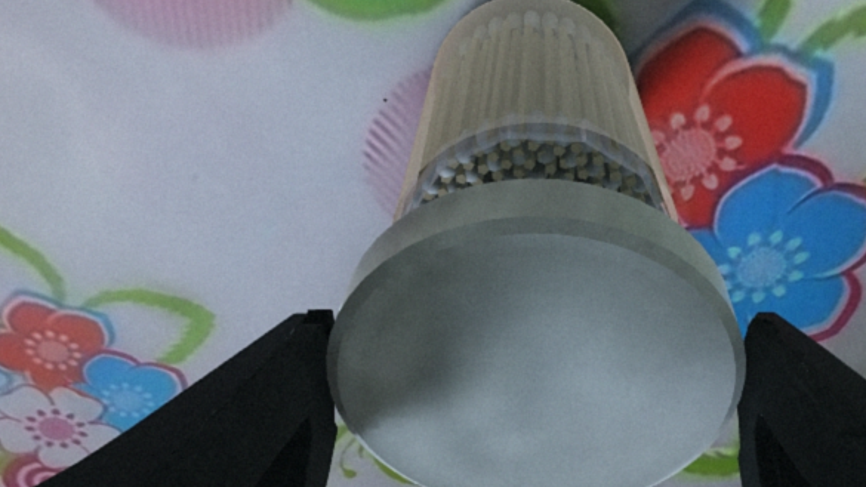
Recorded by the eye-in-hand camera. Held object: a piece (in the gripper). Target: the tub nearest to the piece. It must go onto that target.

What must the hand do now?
Shift the piece 7.1 mm further from the camera. Then push it straight on.
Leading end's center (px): (539, 342)
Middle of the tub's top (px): (537, 252)
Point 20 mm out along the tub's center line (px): (539, 327)
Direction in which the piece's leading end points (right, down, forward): [-0.02, -0.55, 0.84]
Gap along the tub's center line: 30.8 mm
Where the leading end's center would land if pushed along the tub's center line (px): (535, 220)
